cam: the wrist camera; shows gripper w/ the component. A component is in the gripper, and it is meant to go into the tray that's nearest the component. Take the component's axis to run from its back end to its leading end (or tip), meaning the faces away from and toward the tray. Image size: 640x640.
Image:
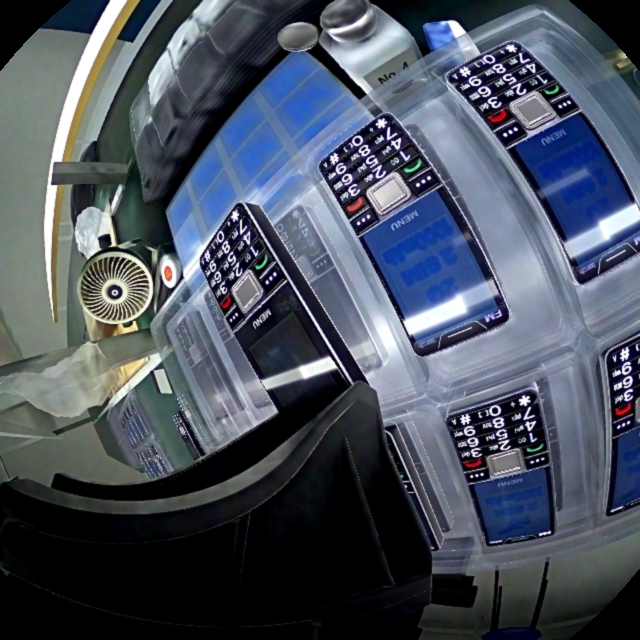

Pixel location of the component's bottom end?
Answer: (285,319)

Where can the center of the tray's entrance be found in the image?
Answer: (307,311)

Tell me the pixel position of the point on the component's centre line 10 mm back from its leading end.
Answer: (271,323)

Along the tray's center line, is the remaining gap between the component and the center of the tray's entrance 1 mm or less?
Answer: No

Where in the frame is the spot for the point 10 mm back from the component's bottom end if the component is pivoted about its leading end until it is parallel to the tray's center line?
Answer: (272,323)

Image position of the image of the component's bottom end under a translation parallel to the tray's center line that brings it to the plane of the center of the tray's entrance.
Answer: (308,312)

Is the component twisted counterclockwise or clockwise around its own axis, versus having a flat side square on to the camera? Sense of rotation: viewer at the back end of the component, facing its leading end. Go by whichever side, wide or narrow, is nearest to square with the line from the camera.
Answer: Counterclockwise

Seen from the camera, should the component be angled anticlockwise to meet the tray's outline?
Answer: No

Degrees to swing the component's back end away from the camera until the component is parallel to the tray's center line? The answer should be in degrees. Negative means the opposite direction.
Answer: 0

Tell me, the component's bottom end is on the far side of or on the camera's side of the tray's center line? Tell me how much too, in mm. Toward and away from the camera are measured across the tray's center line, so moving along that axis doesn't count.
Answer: 1 mm to the camera's side

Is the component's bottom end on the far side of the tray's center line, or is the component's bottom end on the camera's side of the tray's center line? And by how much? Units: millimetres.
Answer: 1 mm to the camera's side
